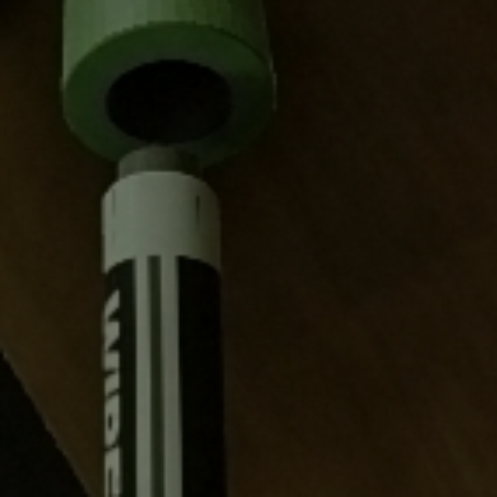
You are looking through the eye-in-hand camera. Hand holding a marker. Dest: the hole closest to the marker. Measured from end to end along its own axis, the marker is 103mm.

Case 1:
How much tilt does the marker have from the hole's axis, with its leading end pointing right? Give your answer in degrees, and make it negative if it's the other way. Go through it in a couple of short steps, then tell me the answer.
Leading end at (159, 143)
50 mm back along its center line: (164, 446)
If it were straight, that would be at (173, 418)
The difference has a component of 10.4 px left
At about 7.2 px/mm, that's 10.4 / 7.2 = 1.4 mm
Its rear end leans asin(1.4 / 50) = 2° that way, so its leading end points right
Final answer: 2

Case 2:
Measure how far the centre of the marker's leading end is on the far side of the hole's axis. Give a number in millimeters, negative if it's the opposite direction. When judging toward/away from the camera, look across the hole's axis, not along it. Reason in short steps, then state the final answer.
Leading end at (159, 143), hole at (169, 103)
Gap along the axis ≈ 5.6 mm
Pushed straight in, it lands at (158, 119)
Its miss has a component of 15.3 px farther from the camera
Scale that way ≈ 4.28 px/mm
Offset = 15.3 / 4.28 = 3.6 mm
Final answer: 3.6

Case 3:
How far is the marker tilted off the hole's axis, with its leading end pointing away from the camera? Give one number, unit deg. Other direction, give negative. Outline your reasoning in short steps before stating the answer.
If it were straight, the marker would be seen about 47° from end-on
It's seen about 59° from end-on
Its rear end leans 59 - 47 = 12° farther from the camera, so its leading end points closer to the camera
Final answer: -12

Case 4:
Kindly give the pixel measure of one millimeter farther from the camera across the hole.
4.3

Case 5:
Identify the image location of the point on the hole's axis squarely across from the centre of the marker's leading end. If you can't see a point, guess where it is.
(171, 128)
